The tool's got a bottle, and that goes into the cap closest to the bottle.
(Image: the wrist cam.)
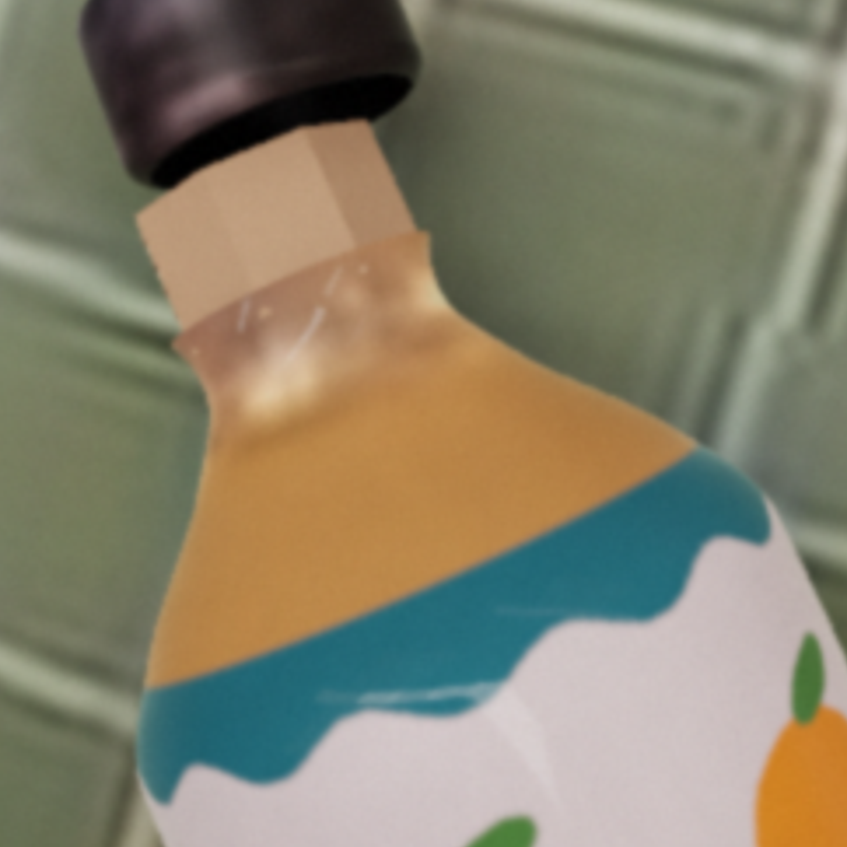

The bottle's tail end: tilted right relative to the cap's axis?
Yes
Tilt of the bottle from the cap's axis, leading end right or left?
Left
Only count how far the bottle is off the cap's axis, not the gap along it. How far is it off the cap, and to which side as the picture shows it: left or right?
4 mm to the left
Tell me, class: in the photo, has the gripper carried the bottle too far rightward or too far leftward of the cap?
It has carried it too far leftward.
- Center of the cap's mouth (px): (282,132)
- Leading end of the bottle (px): (250,178)
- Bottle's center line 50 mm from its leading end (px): (466,670)
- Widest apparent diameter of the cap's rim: 279 px
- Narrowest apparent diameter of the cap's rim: 61 px
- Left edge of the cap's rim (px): (150,182)
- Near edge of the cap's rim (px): (272,99)
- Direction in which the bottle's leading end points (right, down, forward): [-0.40, -0.91, 0.12]
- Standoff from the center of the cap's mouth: 3 mm
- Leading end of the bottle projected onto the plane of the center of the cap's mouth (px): (241,152)
